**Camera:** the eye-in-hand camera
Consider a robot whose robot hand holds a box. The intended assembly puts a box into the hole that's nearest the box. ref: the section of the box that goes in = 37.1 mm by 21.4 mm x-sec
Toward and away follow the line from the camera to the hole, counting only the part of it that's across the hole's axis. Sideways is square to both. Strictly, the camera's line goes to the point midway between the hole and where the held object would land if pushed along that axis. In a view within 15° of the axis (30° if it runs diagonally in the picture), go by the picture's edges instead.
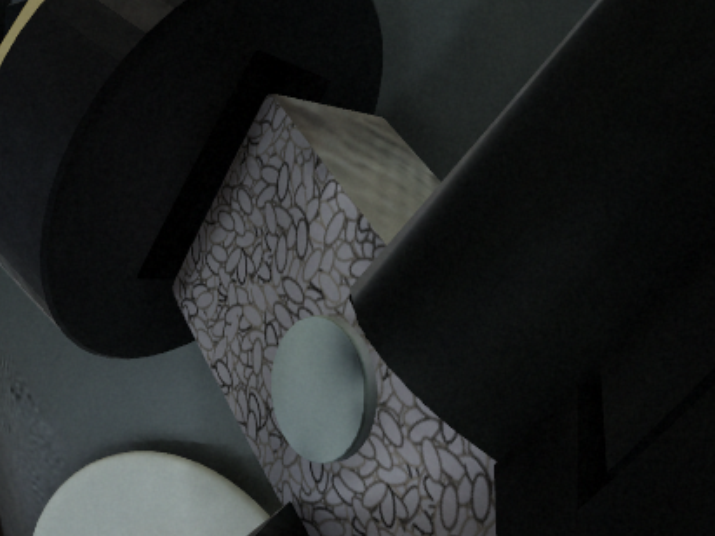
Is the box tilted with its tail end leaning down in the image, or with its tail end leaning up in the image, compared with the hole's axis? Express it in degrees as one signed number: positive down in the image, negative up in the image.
15
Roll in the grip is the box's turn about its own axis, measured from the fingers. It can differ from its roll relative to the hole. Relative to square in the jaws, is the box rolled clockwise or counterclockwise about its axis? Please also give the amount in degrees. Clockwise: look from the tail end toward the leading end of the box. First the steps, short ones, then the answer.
Across its leading end, its midline runs from [225, 291] to [327, 101]
Square in the fingers, that would run from [204, 287] to [348, 109]
So it's rolled about 14° counterclockwise
Final answer: counterclockwise, 14°
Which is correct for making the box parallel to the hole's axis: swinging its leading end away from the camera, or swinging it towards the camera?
towards
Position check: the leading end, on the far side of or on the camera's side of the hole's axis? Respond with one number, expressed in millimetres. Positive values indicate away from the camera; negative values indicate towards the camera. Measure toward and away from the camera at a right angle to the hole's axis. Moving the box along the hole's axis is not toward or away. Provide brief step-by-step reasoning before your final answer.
Leading end at [272, 202], hole at [236, 175]
Gap along the axis ≈ 6.4 mm
Pushed straight in, it lands at [244, 181]
Its miss has a component of 9.6 px away from the camera
Scale that way ≈ 3.37 px/mm
Offset = 9.6 / 3.37 = 2.8 mm
Final answer: 2.8
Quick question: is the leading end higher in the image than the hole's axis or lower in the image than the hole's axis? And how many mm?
0.0 mm
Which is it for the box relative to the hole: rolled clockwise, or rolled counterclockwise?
counterclockwise
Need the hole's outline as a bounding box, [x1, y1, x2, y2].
[135, 48, 331, 279]
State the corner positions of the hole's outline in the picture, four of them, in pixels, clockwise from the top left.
[256, 48], [331, 80], [222, 278], [135, 279]
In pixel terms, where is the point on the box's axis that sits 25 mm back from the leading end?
[349, 317]
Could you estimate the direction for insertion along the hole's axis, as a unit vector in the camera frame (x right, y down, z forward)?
[-0.76, -0.51, 0.40]
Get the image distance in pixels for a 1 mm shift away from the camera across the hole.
3.4
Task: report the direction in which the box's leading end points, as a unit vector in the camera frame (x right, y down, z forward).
[-0.49, -0.60, 0.63]
